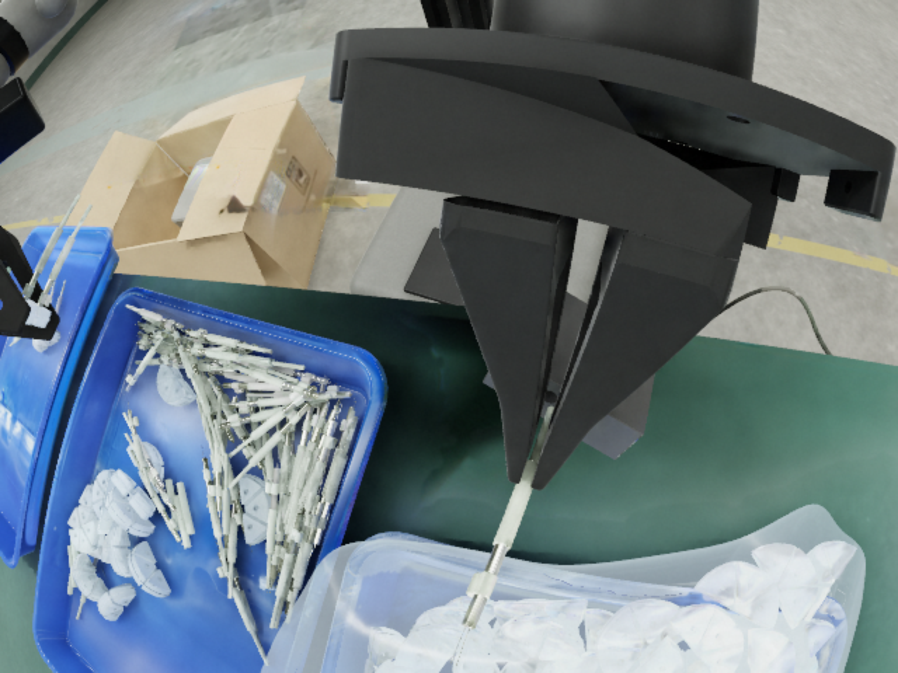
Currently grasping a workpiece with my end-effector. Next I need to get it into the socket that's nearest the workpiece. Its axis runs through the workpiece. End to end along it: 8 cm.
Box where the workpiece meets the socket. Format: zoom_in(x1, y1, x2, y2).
zoom_in(470, 340, 620, 490)
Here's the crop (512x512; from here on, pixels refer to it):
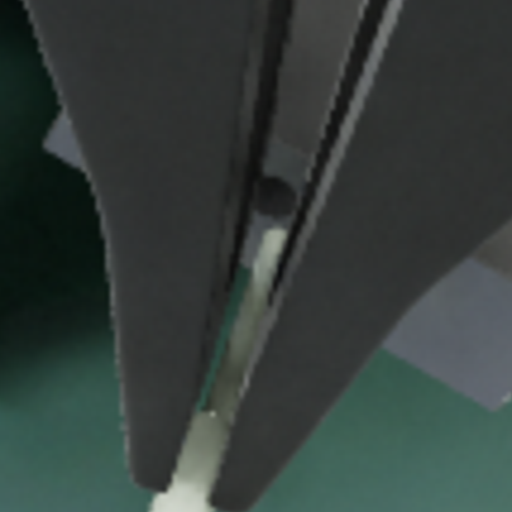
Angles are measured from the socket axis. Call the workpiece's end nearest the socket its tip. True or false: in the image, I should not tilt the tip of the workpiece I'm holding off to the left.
True
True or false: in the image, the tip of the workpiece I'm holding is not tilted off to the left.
False
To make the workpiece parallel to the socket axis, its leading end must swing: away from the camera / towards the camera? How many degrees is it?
Away, 5°
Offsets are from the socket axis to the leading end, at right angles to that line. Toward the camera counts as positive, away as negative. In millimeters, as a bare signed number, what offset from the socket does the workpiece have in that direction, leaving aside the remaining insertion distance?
2.5
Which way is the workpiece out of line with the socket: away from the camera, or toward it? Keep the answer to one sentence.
It is out of line toward the camera.
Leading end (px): (277, 235)
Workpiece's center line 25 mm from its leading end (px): (199, 463)
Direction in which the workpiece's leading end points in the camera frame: [0.39, -0.64, 0.66]
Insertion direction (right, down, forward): [0.44, -0.56, 0.70]
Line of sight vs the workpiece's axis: 52°
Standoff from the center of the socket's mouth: 6.5 mm
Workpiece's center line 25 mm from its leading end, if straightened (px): (185, 443)
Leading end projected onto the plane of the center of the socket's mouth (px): (297, 188)
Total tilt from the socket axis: 6°
